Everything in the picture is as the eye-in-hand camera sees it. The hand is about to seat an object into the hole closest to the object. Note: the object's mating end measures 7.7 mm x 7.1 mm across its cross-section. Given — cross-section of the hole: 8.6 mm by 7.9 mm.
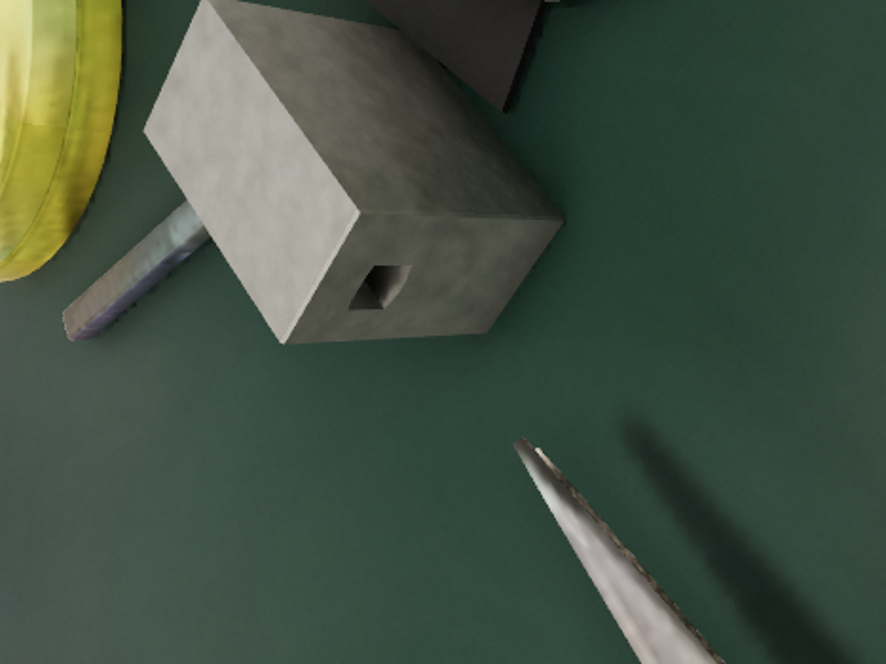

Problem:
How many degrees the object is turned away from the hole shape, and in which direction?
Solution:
28° clockwise

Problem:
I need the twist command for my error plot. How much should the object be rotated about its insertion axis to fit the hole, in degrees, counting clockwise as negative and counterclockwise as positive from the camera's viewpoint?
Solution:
28°

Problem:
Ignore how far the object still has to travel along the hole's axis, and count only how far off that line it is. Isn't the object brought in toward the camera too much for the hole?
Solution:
No

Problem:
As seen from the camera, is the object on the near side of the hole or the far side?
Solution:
far

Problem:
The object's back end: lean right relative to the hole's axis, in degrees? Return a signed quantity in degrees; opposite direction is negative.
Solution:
0

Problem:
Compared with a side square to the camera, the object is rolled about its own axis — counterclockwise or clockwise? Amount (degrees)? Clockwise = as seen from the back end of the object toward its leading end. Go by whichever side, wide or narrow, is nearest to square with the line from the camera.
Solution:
Counterclockwise, 9°

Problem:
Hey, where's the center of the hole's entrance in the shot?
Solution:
(381, 287)

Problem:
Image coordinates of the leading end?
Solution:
(527, 446)

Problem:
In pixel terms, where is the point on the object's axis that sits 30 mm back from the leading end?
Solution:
(657, 628)

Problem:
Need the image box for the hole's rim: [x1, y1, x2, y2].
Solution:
[349, 265, 410, 310]

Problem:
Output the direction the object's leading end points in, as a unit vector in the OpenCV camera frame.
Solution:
[-0.55, -0.73, 0.41]

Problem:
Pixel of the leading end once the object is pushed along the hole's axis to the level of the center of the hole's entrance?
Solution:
(407, 279)

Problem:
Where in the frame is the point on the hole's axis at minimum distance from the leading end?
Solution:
(500, 457)
